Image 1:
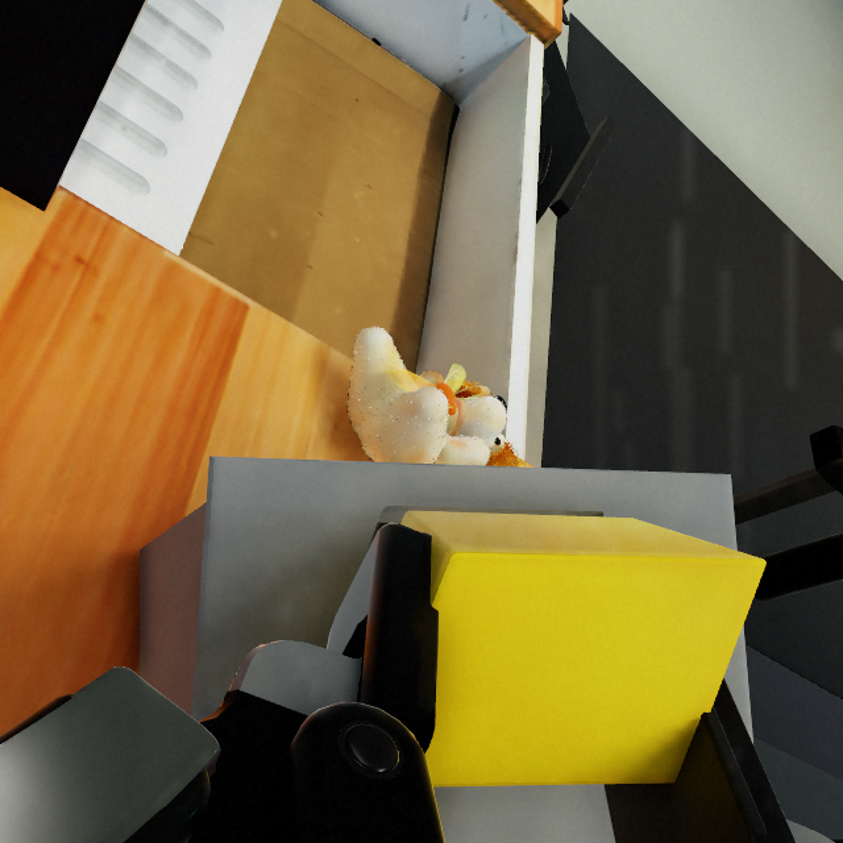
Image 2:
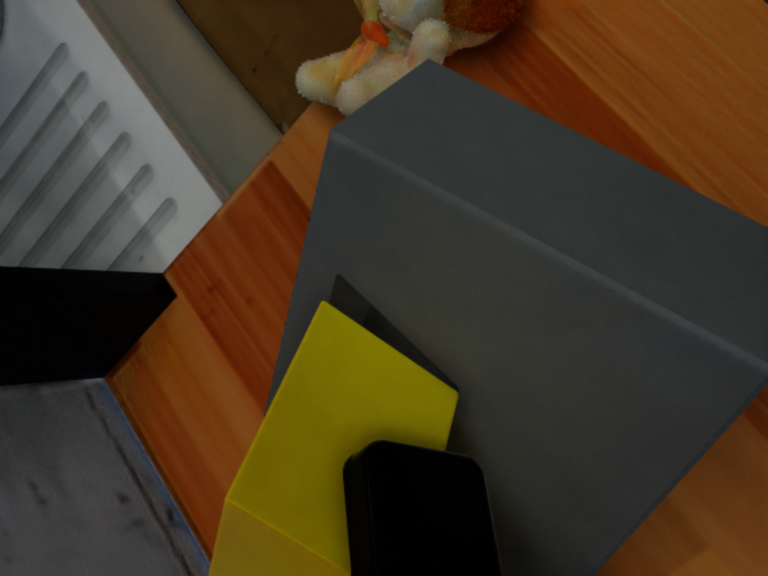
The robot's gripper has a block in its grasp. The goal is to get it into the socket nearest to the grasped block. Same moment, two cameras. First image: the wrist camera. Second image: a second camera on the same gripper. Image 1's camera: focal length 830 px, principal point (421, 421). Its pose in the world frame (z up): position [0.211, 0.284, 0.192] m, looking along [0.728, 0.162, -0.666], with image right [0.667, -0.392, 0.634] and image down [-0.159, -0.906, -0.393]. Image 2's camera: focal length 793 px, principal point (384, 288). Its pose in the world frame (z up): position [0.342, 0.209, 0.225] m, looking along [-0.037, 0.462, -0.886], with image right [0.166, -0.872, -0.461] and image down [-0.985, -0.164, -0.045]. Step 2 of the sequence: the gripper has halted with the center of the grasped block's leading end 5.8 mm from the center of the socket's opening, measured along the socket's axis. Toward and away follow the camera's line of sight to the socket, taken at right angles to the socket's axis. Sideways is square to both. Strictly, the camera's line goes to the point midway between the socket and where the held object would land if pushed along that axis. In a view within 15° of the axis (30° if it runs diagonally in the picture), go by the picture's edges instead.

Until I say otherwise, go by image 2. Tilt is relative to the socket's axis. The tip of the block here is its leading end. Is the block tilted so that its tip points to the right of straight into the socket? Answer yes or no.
no
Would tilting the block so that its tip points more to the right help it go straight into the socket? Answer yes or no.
yes
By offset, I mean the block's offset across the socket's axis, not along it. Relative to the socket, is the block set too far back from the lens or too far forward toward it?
Too far forward toward the lens, 2.4 mm.
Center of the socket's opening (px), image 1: (470, 589)
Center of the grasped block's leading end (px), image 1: (490, 595)
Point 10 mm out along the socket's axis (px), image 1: (483, 586)
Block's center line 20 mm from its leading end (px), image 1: (524, 626)
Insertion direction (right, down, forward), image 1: [-0.15, 0.24, 0.96]
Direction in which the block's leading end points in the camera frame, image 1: [-0.15, -0.01, 0.99]
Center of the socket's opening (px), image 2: (372, 400)
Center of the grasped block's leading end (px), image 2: (365, 415)
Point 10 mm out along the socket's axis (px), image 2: (345, 434)
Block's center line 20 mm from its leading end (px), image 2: (333, 505)
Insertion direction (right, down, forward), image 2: [0.47, -0.52, 0.71]
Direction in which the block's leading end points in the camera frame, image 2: [0.25, -0.62, 0.75]
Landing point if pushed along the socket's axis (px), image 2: (380, 396)
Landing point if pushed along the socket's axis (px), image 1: (483, 596)
